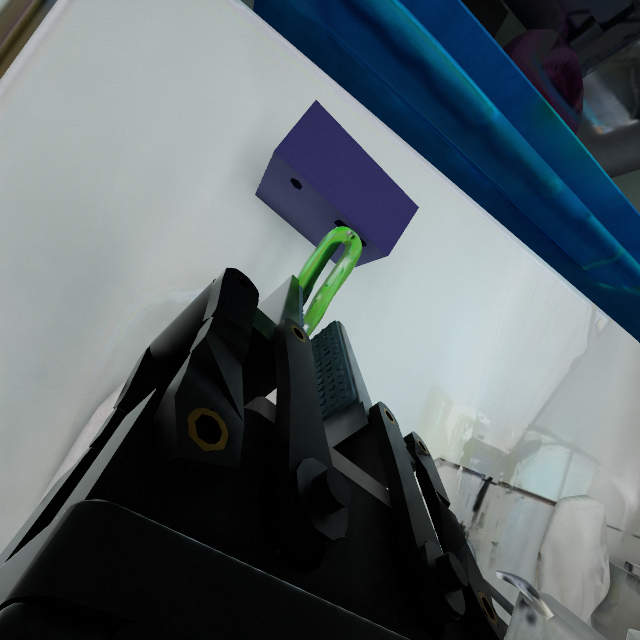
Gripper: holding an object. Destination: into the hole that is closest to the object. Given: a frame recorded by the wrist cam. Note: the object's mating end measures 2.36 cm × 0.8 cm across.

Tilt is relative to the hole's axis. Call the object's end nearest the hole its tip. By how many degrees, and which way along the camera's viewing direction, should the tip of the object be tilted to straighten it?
3° toward the camera
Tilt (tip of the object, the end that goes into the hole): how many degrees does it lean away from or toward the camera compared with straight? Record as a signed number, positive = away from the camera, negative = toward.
3°
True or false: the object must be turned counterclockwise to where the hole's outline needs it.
False
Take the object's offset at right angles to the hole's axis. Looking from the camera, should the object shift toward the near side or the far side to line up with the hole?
Far side
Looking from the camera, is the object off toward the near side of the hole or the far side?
Near side
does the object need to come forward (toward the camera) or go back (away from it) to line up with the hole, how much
back, 12.7 mm
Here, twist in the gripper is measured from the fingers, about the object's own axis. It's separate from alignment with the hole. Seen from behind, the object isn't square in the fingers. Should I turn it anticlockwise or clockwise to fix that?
clockwise
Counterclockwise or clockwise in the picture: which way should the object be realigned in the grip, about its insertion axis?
clockwise
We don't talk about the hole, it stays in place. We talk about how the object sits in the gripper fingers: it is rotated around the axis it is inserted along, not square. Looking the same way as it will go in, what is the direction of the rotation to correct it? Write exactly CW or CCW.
CW
